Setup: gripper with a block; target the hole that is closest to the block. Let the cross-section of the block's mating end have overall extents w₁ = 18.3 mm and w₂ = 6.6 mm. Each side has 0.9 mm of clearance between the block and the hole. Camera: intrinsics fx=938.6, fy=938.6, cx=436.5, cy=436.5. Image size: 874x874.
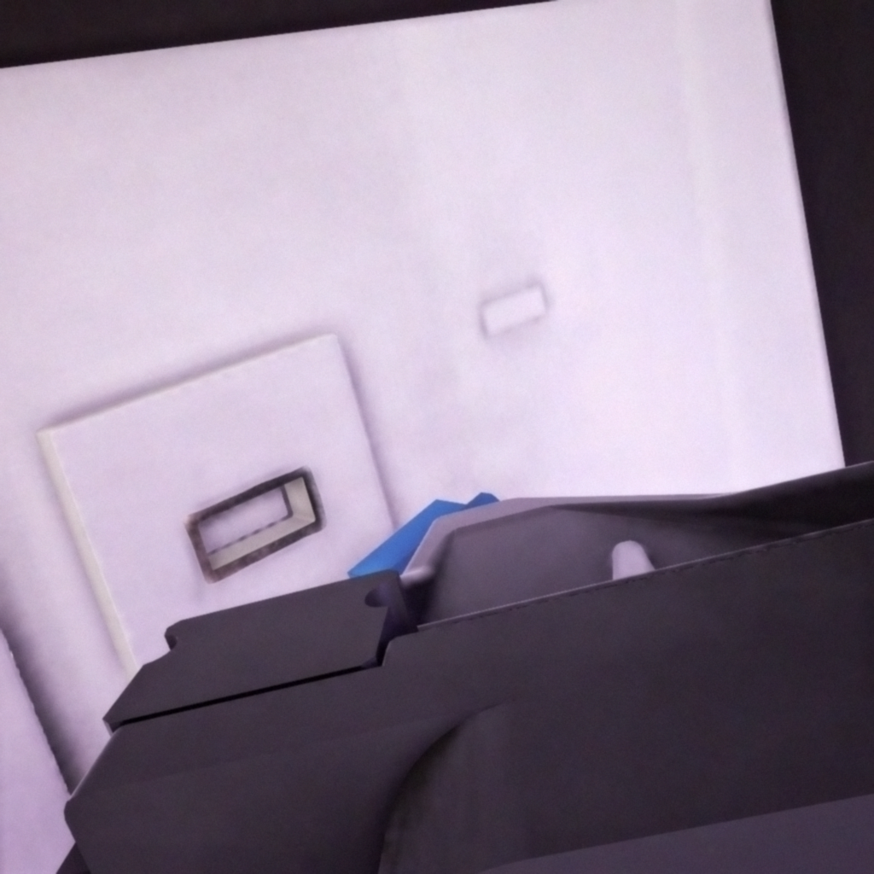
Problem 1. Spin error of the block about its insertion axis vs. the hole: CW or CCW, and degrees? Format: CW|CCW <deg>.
CCW 11
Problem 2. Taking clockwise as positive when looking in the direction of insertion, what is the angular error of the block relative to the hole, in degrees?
-11°
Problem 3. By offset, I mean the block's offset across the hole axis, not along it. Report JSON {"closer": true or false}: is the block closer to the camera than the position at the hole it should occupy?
{"closer": false}
